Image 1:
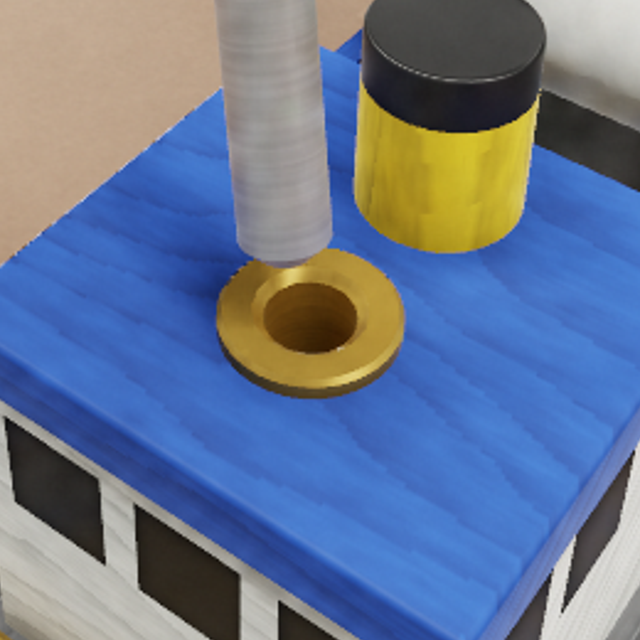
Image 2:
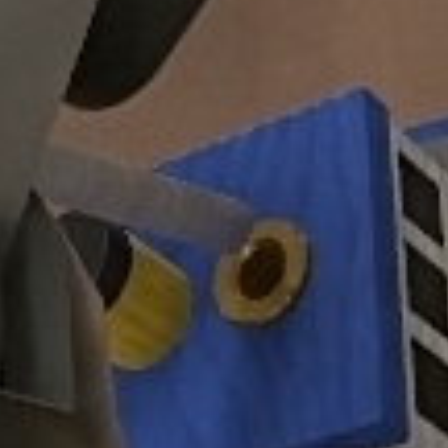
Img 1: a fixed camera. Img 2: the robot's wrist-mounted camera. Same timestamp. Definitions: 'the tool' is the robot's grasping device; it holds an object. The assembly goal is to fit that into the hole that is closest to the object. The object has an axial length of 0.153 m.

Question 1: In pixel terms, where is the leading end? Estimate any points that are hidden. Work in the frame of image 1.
x=286, y=254
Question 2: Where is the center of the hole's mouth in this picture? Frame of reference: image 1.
x=310, y=309
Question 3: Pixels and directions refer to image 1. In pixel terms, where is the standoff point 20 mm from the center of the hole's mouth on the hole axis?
x=317, y=140
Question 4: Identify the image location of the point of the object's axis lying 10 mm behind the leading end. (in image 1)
x=277, y=149
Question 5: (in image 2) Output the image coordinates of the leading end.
x=240, y=230
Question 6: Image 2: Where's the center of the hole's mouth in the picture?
x=257, y=270
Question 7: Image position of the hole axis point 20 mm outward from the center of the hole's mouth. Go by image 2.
x=178, y=210
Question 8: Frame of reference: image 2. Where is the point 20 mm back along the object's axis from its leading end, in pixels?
x=145, y=200
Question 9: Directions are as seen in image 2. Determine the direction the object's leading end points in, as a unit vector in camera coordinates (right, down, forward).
[0.67, 0.38, 0.64]
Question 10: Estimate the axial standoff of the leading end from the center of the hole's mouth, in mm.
10.4 mm
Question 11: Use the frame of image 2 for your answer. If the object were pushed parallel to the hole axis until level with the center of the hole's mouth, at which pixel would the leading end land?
x=280, y=261
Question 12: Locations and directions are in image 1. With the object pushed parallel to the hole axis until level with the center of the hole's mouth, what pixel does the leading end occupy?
x=284, y=338
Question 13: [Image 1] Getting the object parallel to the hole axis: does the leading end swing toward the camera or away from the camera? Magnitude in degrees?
Away, 13 degrees
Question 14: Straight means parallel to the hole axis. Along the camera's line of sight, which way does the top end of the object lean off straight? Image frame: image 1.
Away from the camera
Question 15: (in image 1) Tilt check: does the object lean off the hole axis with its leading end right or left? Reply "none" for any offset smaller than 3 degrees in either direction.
Right
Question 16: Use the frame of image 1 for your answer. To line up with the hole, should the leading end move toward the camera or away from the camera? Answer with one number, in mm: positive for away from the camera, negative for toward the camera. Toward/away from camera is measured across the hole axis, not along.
3.5
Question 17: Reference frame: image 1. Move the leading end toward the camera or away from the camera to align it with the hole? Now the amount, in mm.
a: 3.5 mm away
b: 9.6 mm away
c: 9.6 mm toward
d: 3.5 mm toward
a
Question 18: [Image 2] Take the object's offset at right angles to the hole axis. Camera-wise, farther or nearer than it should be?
Nearer
